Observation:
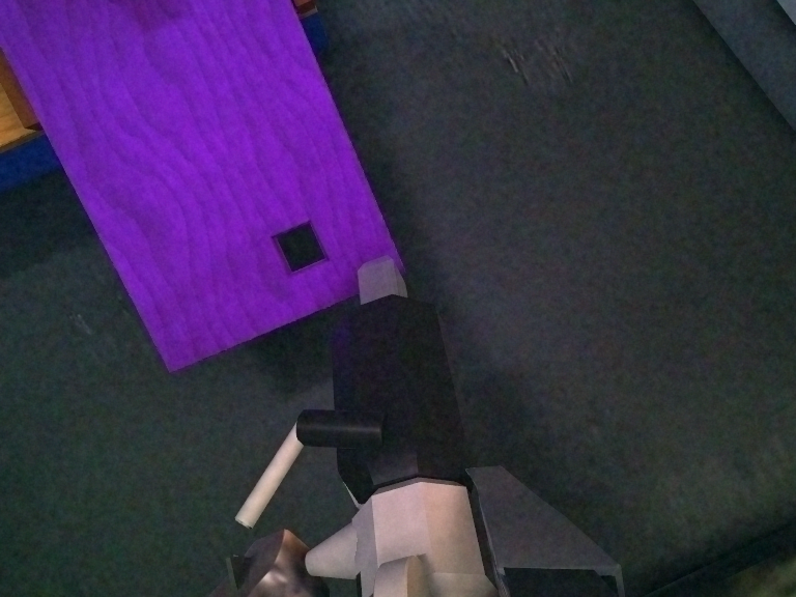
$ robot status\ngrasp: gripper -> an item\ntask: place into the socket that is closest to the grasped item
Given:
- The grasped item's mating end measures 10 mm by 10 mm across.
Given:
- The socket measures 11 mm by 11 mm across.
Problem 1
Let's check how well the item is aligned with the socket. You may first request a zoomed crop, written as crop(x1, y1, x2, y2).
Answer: crop(130, 90, 510, 470)
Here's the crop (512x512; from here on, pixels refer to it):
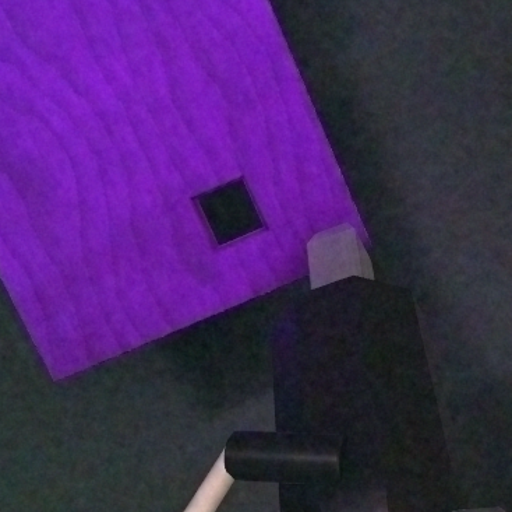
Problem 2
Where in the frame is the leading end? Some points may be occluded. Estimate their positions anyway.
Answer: (337, 239)
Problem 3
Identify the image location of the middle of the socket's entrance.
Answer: (228, 214)
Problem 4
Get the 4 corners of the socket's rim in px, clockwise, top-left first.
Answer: (189, 199), (242, 176), (265, 229), (213, 251)
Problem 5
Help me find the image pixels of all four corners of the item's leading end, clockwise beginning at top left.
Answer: (310, 232), (348, 218), (363, 246), (325, 259)
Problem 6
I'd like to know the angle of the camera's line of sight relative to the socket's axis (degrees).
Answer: 10°
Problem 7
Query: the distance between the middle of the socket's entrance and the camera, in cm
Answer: 16.3 cm
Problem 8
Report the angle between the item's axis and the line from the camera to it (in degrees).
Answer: 43°
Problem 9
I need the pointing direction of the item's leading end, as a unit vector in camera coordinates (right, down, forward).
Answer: [-0.12, -0.71, 0.70]
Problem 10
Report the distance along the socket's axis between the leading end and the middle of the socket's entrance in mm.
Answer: Unclear from nearly end-on: roughly 0 to 12 mm. A side view would settle it.
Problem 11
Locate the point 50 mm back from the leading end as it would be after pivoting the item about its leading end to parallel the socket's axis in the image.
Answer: (336, 286)
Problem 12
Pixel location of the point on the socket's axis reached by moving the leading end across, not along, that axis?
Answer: (223, 217)
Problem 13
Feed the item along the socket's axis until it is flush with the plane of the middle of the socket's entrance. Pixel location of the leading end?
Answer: (337, 235)
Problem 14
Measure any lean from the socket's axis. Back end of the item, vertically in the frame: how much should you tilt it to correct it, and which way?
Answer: 35°, up
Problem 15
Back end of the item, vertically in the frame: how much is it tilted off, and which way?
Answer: 35°, down
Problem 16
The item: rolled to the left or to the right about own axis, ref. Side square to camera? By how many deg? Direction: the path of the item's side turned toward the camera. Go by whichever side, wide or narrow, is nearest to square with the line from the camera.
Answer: Left, 15°
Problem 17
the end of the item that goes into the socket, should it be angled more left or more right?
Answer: right
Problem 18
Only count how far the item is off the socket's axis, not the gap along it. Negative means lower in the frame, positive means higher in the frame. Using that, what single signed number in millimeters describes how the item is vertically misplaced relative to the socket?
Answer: -4.5 mm
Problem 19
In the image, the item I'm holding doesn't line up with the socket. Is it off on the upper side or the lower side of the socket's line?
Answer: lower
